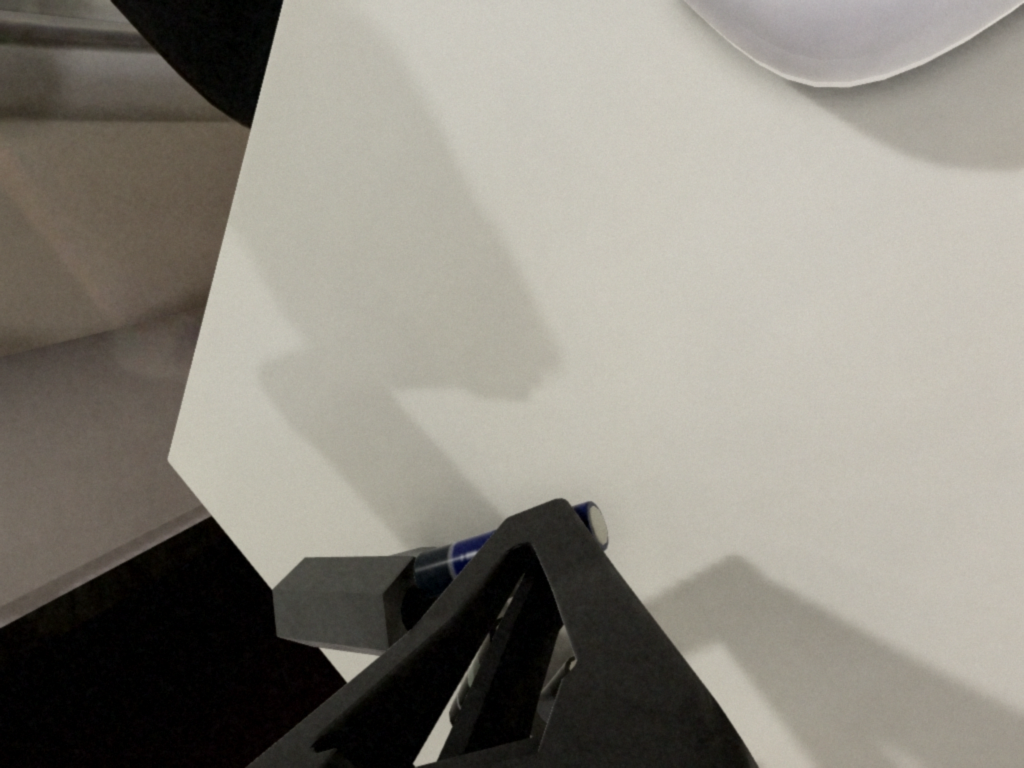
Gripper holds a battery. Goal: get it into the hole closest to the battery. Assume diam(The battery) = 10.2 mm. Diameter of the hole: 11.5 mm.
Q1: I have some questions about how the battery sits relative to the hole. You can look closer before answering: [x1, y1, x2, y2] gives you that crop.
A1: [330, 480, 530, 680]
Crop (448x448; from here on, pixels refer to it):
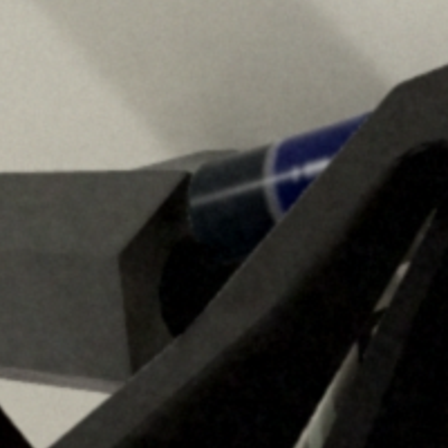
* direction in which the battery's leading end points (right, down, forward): [-0.85, 0.35, 0.39]
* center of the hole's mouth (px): [203, 288]
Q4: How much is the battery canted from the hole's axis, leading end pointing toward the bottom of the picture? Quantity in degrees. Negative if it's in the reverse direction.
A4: 14
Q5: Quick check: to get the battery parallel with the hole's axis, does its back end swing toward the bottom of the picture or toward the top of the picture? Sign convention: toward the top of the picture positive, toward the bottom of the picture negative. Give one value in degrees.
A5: -14
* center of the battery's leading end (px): [209, 214]
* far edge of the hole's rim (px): [244, 288]
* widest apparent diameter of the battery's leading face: 104 px
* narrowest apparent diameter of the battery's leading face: 60 px
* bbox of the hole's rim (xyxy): [159, 228, 244, 349]
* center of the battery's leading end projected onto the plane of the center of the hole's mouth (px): [189, 213]
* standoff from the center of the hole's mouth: 3 mm
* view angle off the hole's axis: 42°
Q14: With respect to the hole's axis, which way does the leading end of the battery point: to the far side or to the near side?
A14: near side
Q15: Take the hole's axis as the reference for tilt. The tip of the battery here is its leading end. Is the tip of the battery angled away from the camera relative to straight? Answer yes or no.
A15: no
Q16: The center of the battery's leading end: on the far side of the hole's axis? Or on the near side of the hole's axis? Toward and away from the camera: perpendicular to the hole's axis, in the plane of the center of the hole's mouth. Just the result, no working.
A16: near side
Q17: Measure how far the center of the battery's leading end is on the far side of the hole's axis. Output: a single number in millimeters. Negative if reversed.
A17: -3
